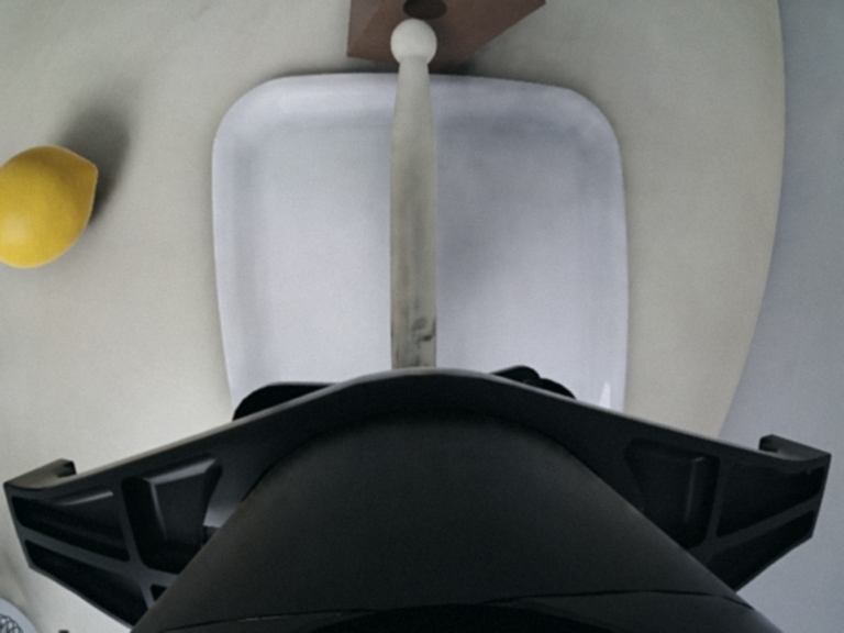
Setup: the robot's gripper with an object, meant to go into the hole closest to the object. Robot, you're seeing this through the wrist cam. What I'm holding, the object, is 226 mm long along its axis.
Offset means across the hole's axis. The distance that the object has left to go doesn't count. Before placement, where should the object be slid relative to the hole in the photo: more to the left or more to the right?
It should be slid more to the right.
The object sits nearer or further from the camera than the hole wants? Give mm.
Nearer, 4.1 mm.
